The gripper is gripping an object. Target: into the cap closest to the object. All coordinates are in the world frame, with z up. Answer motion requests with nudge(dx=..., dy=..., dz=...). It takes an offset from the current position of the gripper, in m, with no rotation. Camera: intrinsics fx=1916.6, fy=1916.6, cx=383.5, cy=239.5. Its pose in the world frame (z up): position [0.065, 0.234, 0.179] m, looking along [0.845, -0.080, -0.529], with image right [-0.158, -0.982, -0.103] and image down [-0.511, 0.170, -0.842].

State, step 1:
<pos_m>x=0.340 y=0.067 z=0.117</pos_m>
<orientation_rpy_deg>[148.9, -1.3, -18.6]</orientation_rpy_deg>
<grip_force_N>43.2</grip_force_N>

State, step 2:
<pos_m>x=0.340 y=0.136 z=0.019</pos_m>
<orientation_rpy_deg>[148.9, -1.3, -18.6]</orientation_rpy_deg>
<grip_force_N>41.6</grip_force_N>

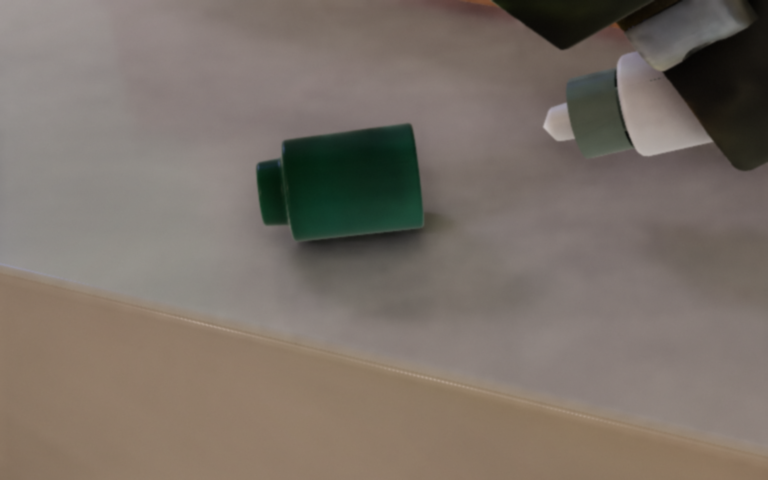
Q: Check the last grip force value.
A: 41.6 N
